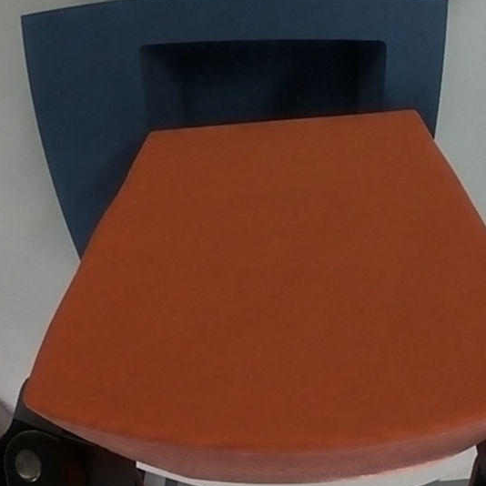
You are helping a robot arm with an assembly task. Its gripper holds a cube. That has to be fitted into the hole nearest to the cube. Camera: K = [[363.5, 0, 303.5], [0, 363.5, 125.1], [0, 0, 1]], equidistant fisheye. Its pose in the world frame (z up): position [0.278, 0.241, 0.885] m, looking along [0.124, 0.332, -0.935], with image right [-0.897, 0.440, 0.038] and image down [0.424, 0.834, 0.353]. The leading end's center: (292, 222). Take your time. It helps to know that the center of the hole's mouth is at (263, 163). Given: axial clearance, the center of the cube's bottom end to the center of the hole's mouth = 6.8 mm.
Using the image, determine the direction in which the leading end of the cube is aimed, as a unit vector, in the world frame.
[-0.07, -0.15, -0.99]

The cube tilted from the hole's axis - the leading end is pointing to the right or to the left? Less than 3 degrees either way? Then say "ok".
ok

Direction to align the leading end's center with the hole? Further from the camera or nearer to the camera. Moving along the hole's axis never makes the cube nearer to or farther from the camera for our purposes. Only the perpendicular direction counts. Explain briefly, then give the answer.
Leading end at (292, 222), hole at (263, 163)
Gap along the axis ≈ 6.8 mm
Pushed straight in, it lands at (292, 208)
Its miss has a component of 43.4 px further from the camera
Scale that way ≈ 3.21 px/mm
Offset = 43.4 / 3.21 = 13.5 mm
Answer: Nearer

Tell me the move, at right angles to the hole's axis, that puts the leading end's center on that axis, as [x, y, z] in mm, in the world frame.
[0.4, -15.9, 0.0]

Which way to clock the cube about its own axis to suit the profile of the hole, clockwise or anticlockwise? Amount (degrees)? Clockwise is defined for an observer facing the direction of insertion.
5 degrees clockwise

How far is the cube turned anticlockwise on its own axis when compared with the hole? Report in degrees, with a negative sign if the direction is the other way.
5

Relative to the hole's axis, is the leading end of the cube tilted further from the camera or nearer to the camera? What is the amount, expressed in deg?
9 degrees nearer

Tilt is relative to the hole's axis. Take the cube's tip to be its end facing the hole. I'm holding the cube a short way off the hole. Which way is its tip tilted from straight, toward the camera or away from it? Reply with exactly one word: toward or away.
toward

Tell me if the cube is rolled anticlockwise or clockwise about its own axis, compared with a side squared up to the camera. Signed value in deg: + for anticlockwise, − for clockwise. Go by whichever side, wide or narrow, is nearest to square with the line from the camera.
4

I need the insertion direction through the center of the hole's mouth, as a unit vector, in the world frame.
[0.00, 0.00, -1.00]
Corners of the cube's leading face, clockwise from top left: (149, 130), (416, 107), (393, 278), (211, 291)
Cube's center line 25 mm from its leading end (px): (295, 303)
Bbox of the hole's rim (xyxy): [138, 40, 387, 253]
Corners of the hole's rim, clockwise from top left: (138, 45), (387, 40), (367, 253), (173, 252)
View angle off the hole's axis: 27 degrees
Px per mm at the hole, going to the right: 3.8
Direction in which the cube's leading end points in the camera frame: [-0.04, -0.50, 0.86]
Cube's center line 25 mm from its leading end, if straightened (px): (294, 292)
